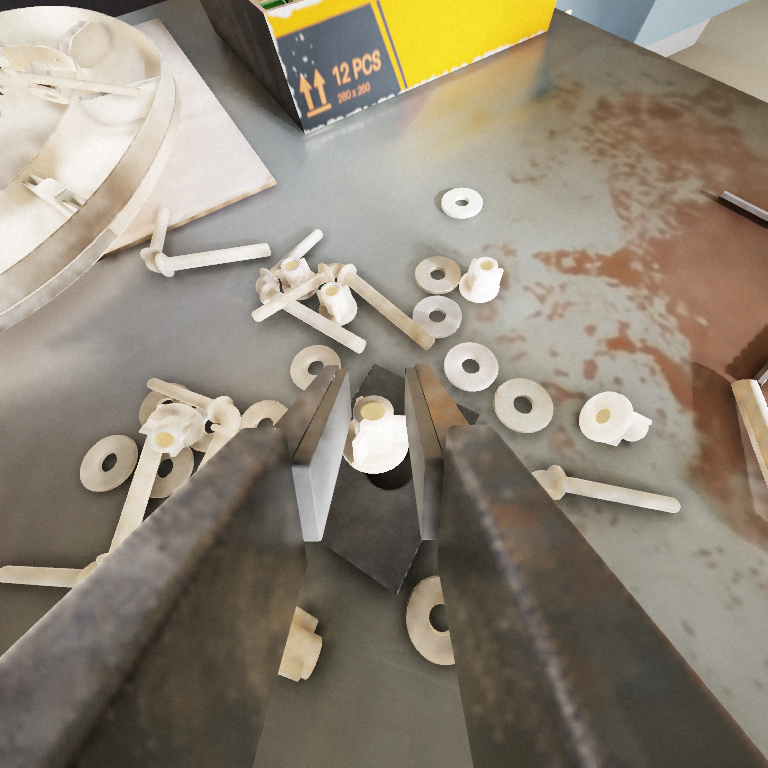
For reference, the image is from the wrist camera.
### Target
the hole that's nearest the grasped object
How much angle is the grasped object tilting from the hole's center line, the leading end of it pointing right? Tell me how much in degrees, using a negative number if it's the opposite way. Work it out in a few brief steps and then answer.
Leading end at (374, 442)
10 mm back along its center line: (373, 426)
If it were straight, that would be at (371, 437)
The difference has a component of 1.7 px right
At about 3.05 px/mm, that's 1.7 / 3.05 = 0.6 mm
Its tail end leans asin(0.6 / 10) = 3° that way, so its leading end points left
So: -3
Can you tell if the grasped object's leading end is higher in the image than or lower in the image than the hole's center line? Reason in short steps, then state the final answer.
Leading end at (374, 442), hole at (388, 460)
Gap along the axis ≈ 26.4 mm
Pushed straight in, it lands at (380, 452)
Its miss has a component of 7.8 px toward the top of the picture
Scale that way ≈ 2.32 px/mm
Offset = 7.8 / 2.32 = 3.4 mm
So: Higher
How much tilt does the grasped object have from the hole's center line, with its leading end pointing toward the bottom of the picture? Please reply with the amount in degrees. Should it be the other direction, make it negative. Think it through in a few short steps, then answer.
Leading end at (374, 442)
10 mm back along its center line: (373, 426)
If it were straight, that would be at (371, 437)
The difference has a component of 11.4 px toward the top of the picture
At about 3.04 px/mm, that's 11.4 / 3.04 = 3.8 mm
Its tail end leans asin(3.8 / 10) = 22° that way, so its leading end points toward the bottom of the picture
So: 22
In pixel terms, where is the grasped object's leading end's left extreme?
(341, 441)
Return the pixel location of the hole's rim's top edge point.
(388, 432)
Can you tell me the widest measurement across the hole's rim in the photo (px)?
58
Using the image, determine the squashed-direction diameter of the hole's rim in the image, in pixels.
56
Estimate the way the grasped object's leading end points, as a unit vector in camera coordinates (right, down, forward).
[0.01, 0.69, 0.72]
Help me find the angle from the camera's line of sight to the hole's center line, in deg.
7
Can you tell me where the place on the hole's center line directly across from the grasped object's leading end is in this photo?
(384, 451)
